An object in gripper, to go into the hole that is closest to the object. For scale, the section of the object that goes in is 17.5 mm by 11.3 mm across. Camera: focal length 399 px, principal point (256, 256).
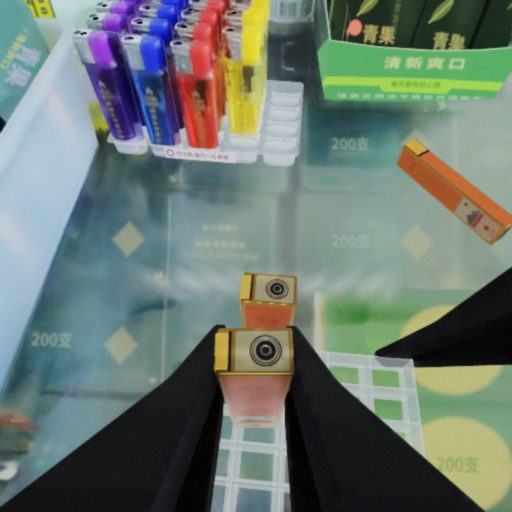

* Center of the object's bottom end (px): (255, 413)
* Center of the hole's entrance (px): (259, 425)
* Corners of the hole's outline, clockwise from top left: (239, 407), (282, 411), (280, 444), (236, 440)
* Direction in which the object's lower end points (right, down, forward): [0.00, 0.51, 0.86]
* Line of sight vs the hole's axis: 10.8°
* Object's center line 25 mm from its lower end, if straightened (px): (256, 396)
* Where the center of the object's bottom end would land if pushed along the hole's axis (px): (255, 419)
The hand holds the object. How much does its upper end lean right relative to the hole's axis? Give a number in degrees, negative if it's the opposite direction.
-0.5
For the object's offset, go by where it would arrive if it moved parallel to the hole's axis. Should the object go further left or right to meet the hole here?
right
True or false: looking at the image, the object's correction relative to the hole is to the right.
True
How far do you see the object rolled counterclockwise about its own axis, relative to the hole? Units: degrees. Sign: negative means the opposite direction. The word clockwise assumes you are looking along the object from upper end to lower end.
5.5
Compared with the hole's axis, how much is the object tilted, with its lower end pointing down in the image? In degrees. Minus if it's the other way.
-3.0
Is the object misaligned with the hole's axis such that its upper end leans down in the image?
Yes
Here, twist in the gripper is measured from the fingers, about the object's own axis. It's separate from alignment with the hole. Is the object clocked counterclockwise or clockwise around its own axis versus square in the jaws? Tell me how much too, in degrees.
1.9° counterclockwise
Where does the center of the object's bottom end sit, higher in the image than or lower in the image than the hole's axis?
Higher
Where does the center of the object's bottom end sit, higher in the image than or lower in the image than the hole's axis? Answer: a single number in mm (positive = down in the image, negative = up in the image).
-2.4
